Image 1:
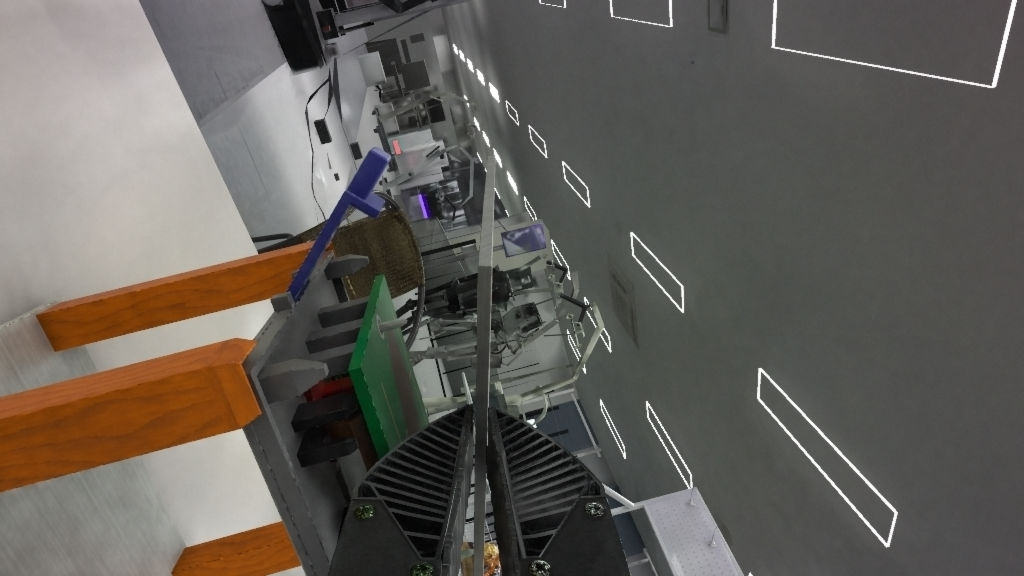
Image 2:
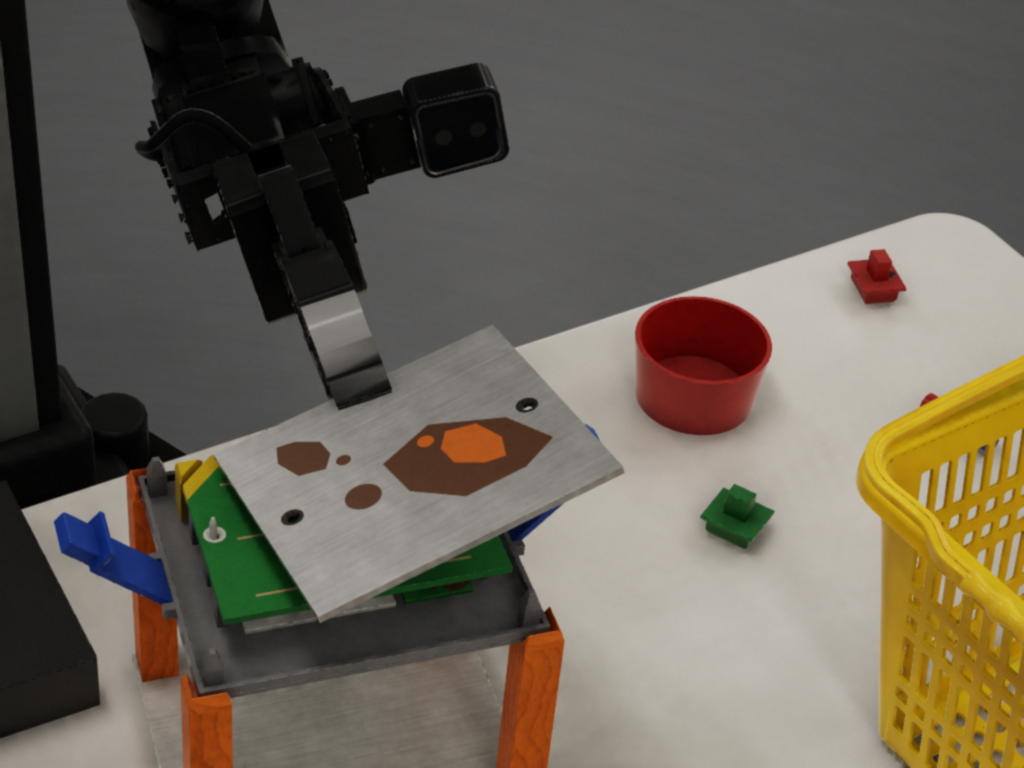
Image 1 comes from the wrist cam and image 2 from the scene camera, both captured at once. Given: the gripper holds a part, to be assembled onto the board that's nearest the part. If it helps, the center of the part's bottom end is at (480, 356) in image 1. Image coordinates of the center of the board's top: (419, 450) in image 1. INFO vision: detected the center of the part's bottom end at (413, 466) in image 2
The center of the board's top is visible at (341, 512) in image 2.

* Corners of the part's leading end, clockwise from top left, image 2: (215, 461), (494, 330), (624, 473), (320, 623)
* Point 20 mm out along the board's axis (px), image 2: (342, 480)
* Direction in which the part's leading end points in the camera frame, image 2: [0.20, 0.77, 0.61]
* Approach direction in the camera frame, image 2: [-0.08, 0.76, 0.65]
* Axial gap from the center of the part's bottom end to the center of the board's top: 34 mm
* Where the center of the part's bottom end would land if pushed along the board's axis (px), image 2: (409, 523)
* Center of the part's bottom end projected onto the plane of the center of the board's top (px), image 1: (402, 377)

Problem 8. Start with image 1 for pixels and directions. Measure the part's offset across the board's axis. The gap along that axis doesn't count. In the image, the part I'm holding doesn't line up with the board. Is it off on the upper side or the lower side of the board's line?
upper

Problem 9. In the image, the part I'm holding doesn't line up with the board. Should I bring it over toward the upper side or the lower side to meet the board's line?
lower

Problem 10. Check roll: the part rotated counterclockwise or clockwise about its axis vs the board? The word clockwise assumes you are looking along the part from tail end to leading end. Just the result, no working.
Counterclockwise

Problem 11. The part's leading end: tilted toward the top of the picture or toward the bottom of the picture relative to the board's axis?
Up

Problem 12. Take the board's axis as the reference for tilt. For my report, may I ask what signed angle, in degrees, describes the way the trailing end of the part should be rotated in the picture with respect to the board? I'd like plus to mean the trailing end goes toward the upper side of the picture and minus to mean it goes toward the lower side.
+16°

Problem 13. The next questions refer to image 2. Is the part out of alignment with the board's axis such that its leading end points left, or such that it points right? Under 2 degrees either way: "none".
Right

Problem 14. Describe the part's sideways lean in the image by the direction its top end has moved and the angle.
Left, 16°

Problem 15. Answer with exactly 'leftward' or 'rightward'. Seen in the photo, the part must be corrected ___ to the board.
leftward
